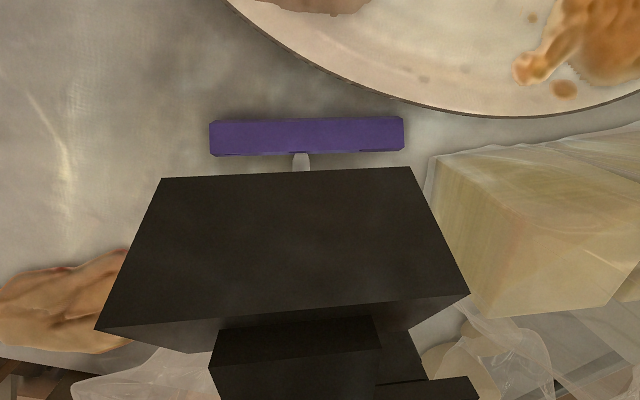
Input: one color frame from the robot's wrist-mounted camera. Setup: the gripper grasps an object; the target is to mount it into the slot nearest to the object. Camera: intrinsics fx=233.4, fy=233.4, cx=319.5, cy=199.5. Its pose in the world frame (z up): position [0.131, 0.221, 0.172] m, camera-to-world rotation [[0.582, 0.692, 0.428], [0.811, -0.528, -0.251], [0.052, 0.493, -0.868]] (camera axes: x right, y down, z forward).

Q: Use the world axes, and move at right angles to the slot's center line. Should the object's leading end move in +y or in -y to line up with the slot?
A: -y
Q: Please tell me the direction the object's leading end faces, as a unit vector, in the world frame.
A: [-0.77, 0.56, -0.29]
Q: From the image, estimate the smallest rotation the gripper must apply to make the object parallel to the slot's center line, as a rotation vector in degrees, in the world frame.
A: [-9, -12, 1]
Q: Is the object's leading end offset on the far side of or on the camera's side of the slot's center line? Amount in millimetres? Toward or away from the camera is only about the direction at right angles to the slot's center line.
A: Can't tell exactly from this view: somewhere between 7.0 mm to the camera's side and 5.0 mm to the far side. A closer look or another angle would help.
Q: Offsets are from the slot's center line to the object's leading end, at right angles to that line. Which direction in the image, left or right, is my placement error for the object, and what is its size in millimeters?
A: Right, 2.0 mm
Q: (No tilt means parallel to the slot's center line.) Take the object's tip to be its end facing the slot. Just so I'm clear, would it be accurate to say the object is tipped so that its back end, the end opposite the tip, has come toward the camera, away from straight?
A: No
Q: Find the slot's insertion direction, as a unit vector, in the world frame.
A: [-0.70, 0.49, -0.52]
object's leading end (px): x=301, y=153
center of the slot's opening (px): x=297, y=152
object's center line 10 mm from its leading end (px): x=301, y=168
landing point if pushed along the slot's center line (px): x=300, y=151
